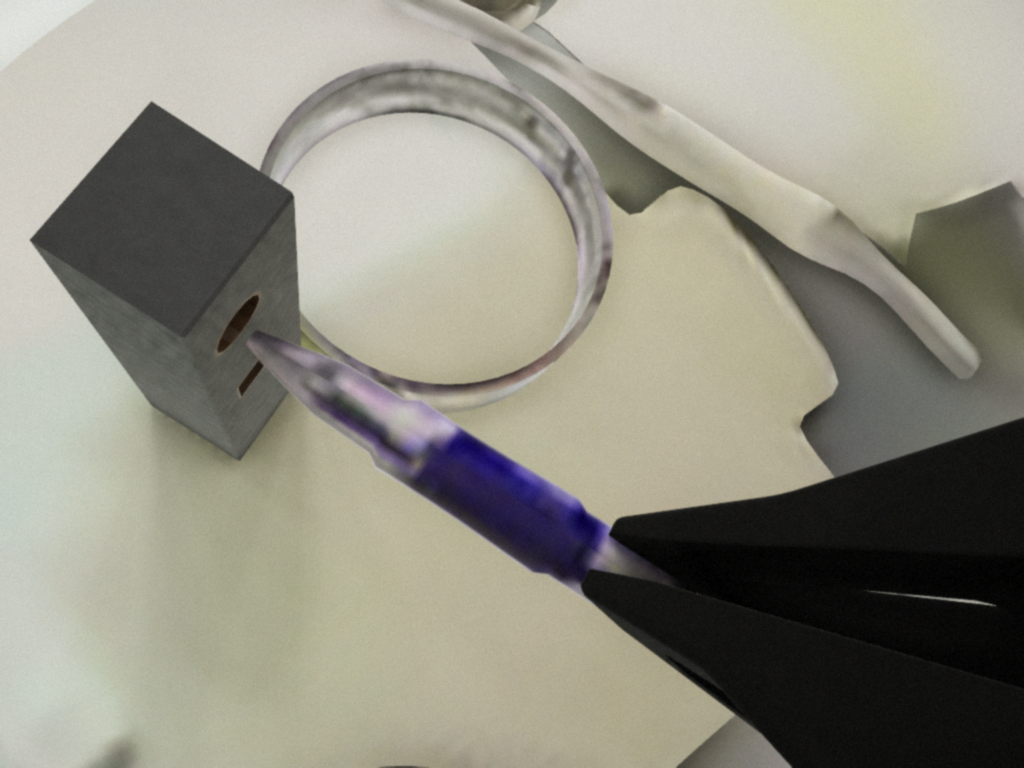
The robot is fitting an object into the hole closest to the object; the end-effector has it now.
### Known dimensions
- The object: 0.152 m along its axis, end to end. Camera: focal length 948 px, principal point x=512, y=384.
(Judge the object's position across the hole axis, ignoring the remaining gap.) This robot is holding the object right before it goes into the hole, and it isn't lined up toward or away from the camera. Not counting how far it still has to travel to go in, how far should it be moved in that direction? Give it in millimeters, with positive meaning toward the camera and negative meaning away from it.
+3.1 mm
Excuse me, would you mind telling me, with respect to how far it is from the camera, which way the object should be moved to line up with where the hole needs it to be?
Nearer the camera
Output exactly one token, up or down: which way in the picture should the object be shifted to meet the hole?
up
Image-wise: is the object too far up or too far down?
Too far down
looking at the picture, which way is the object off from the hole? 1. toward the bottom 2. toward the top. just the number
1
